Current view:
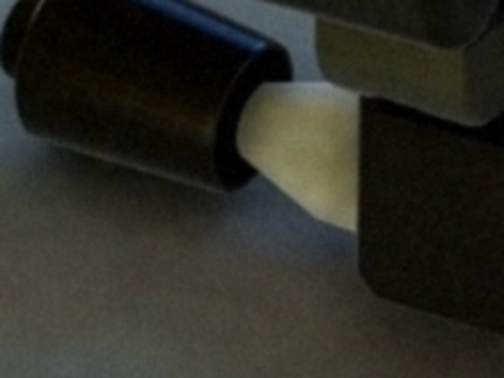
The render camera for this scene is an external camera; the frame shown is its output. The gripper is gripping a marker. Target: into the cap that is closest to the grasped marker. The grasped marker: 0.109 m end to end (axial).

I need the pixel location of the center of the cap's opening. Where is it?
[252, 117]
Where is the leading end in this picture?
[257, 119]
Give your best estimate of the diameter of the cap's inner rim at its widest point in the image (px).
144
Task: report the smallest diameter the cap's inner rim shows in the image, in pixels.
60
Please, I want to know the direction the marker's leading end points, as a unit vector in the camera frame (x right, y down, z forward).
[-0.86, -0.31, 0.41]
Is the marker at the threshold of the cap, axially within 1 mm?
yes
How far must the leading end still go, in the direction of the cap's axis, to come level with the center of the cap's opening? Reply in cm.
0.0 cm
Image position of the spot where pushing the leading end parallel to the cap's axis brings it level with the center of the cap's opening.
[254, 118]
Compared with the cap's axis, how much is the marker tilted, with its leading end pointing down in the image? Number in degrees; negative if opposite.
1
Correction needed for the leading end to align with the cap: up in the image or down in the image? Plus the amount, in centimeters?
0.0 cm
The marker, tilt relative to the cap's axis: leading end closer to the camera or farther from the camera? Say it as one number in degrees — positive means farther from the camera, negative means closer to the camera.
0
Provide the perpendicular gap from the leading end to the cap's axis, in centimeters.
0.1
